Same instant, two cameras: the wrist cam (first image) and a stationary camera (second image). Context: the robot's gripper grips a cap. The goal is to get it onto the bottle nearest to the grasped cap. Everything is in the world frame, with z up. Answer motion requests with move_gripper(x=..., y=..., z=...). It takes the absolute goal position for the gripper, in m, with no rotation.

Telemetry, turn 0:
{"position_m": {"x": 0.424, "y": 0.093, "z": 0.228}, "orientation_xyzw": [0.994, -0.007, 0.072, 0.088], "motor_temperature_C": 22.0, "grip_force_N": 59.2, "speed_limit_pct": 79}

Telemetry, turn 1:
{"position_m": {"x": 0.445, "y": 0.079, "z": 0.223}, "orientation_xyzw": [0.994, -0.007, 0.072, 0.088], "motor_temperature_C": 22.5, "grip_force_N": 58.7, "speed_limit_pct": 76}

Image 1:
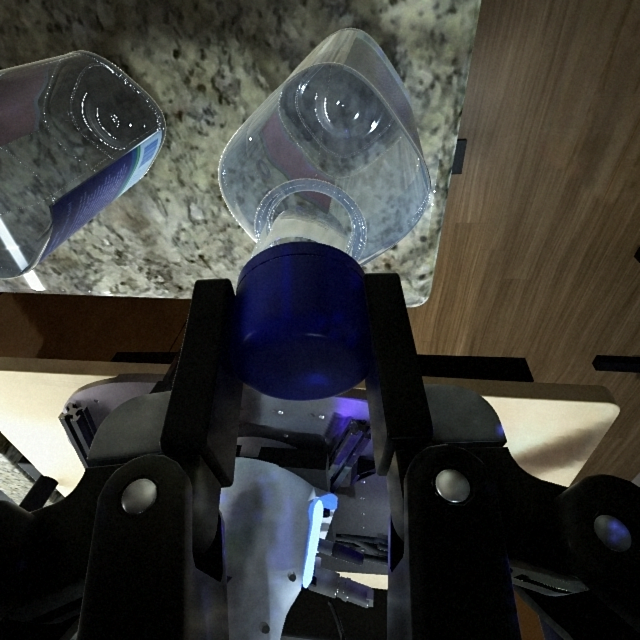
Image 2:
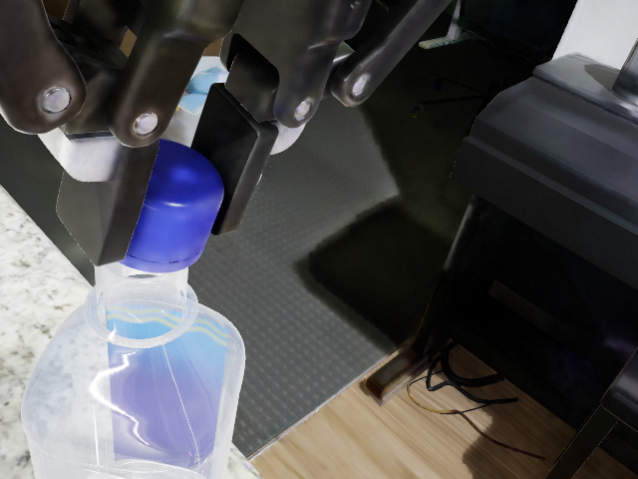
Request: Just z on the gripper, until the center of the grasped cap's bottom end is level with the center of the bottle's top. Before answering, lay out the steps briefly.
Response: Now at {"x": 0.445, "y": 0.079, "z": 0.223}
Move by {"x": 0.000, "y": 0.000, "z": -0.006}
x: 0.445 + 0.000 = 0.445
y: 0.079 + 0.000 = 0.079
z: 0.223 - 0.006 = 0.217
=> move_gripper(x=0.445, y=0.079, z=0.217)
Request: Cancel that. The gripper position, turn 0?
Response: {"x": 0.424, "y": 0.093, "z": 0.228}
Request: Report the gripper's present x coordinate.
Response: 0.445
